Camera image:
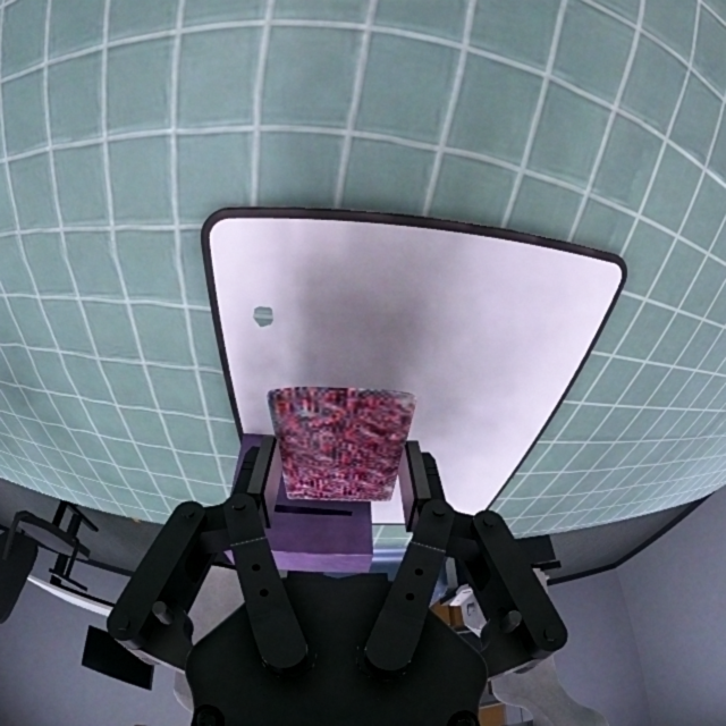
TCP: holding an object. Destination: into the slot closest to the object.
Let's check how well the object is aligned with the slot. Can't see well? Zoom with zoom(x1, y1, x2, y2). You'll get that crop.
zoom(140, 310, 440, 610)
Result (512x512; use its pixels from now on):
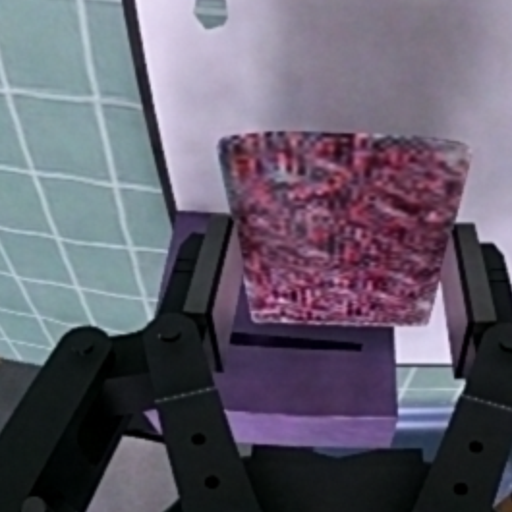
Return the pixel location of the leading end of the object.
(340, 324)
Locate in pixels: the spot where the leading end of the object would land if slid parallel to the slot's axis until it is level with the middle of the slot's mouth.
(339, 349)
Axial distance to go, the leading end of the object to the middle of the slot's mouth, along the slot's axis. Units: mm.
19 mm
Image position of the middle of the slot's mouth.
(276, 341)
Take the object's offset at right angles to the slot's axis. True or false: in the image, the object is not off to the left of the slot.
True
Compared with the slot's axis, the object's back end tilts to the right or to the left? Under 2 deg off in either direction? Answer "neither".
neither
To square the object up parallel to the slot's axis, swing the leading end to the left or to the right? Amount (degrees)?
Left, 1 deg
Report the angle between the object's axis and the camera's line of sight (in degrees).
28 deg
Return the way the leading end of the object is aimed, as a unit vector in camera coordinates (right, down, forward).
[-0.06, 0.76, 0.65]
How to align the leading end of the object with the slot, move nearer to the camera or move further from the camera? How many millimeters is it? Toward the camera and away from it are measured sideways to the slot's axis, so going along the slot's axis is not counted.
Further, 4 mm
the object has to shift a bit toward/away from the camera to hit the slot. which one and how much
away, 4 mm
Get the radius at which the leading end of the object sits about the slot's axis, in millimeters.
22 mm
